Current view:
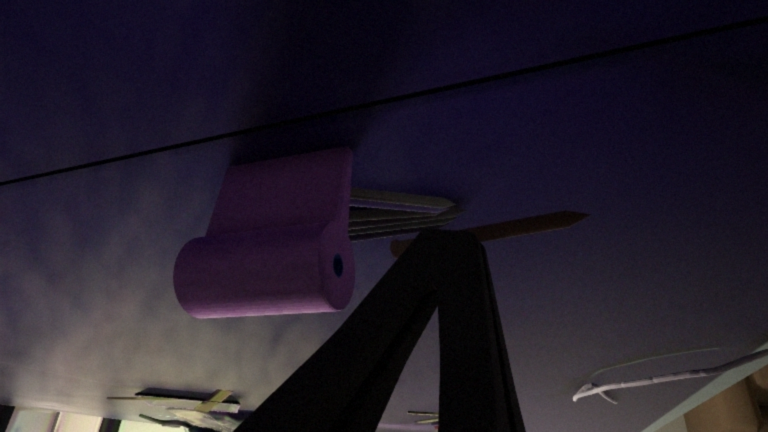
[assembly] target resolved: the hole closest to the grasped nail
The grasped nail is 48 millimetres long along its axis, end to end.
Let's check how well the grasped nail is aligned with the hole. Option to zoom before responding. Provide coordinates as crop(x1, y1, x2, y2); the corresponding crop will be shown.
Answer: crop(290, 130, 550, 390)
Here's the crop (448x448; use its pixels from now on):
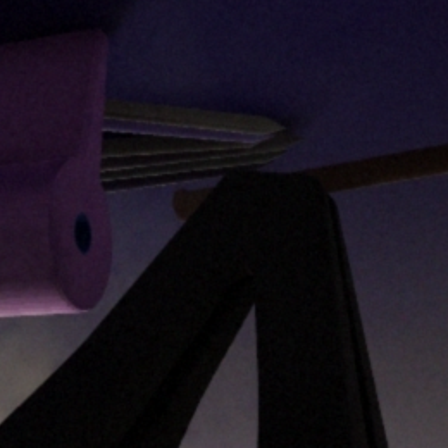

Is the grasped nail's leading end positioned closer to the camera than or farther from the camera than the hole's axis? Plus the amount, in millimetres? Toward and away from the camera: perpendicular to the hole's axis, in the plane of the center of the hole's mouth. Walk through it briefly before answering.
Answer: Leading end at (178, 205), hole at (83, 233)
Gap along the axis ≈ 15.8 mm
Pushed straight in, it lands at (83, 214)
Its miss has a component of 2.0 px farther from the camera
Scale that way ≈ 2.63 px/mm
Offset = 2.0 / 2.63 = 0.8 mm
Answer: 0.8 mm farther

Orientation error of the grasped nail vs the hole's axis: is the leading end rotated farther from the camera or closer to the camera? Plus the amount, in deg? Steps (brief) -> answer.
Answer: If it were straight, the grasped nail would be seen about 73° from end-on
It's seen about 65° from end-on
Its back end leans 73 - 65 = 8° closer to the camera, so its leading end points farther from the camera
Answer: 8 degrees farther
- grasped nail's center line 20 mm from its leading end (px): (304, 183)
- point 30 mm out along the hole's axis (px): (270, 217)
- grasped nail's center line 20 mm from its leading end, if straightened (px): (309, 193)
